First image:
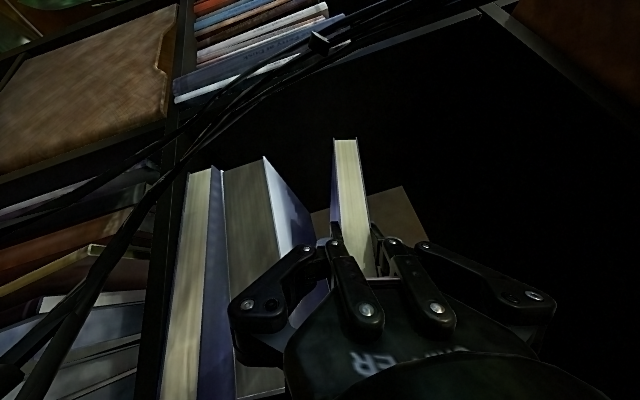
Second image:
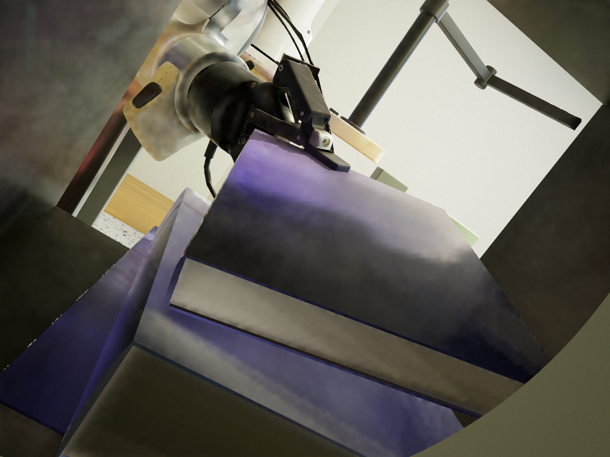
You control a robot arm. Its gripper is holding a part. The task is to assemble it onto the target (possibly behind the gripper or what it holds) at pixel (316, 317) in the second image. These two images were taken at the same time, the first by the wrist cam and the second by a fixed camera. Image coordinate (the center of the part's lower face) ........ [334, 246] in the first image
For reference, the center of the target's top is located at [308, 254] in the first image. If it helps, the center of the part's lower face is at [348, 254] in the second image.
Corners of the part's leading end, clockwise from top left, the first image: [333, 134], [348, 339], [334, 312], [329, 219]
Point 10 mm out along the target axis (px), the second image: [325, 304]

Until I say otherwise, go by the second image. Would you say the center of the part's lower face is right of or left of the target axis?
Left

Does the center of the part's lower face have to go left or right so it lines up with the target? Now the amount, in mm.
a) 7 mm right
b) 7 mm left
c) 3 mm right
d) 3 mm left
a
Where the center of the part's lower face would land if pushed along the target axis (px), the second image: [311, 304]
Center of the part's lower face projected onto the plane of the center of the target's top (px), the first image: [306, 254]

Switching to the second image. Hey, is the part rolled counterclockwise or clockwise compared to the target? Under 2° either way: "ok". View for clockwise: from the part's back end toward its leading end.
Clockwise

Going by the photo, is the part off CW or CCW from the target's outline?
It's off 6° CW.
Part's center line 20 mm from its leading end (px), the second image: [362, 227]
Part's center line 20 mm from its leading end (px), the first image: [348, 245]
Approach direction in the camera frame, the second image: [-0.57, 0.80, 0.16]
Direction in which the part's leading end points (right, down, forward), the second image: [-0.39, 0.85, 0.35]
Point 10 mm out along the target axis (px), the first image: [315, 252]

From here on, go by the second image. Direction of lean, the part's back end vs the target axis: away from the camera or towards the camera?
Towards

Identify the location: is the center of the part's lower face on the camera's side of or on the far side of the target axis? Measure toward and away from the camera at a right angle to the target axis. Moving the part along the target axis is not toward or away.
Far side

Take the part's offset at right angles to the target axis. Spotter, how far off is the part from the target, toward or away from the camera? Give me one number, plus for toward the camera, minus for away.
-15 mm

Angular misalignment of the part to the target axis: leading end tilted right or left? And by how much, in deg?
Right, 9°

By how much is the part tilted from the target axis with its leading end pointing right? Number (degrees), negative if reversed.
+9
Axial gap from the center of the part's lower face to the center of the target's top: 40 mm

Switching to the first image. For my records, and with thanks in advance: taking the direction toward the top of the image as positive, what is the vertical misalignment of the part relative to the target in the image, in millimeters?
+2 mm

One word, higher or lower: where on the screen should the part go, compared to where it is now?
lower
